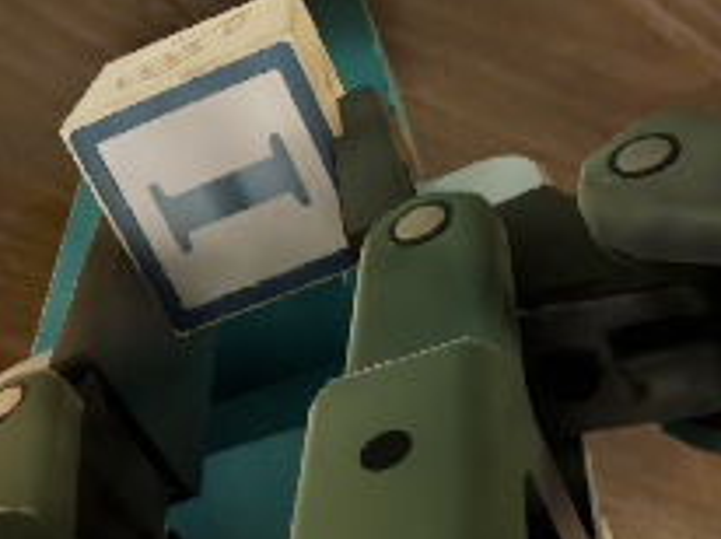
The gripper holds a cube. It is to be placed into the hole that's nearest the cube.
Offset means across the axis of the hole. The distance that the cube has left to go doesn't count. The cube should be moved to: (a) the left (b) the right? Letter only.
a
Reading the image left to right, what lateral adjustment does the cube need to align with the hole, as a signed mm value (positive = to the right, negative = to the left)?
-11 mm
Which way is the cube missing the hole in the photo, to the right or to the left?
It's missing it to the right.
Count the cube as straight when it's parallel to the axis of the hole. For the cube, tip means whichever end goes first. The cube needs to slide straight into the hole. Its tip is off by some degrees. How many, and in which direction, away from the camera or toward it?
9 degrees, toward the camera.
